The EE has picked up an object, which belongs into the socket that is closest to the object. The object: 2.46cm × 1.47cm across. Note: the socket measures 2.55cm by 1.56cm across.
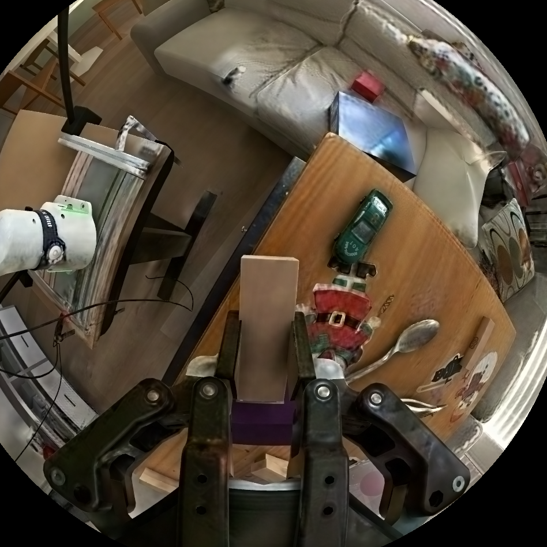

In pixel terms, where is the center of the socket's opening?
x=260, y=392
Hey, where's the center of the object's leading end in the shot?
x=260, y=392
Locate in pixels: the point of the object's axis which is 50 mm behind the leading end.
x=266, y=310
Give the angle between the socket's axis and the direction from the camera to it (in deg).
39°
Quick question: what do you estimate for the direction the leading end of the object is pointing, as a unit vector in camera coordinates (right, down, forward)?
[-0.05, 0.99, 0.10]
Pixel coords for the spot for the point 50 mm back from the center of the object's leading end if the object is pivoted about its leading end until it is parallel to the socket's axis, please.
x=265, y=319
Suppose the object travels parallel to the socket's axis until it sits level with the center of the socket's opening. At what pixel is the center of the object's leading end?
x=258, y=409
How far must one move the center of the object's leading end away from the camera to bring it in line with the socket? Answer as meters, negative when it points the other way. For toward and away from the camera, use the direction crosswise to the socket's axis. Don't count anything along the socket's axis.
+0.0146
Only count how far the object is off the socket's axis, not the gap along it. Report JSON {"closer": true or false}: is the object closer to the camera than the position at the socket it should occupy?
{"closer": true}
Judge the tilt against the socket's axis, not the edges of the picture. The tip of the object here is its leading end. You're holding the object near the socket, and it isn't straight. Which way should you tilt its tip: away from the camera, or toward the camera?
away
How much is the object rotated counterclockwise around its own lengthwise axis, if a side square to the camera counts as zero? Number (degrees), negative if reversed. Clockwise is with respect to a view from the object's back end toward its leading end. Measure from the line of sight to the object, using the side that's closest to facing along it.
+3
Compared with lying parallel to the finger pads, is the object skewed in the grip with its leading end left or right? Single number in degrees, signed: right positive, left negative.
0
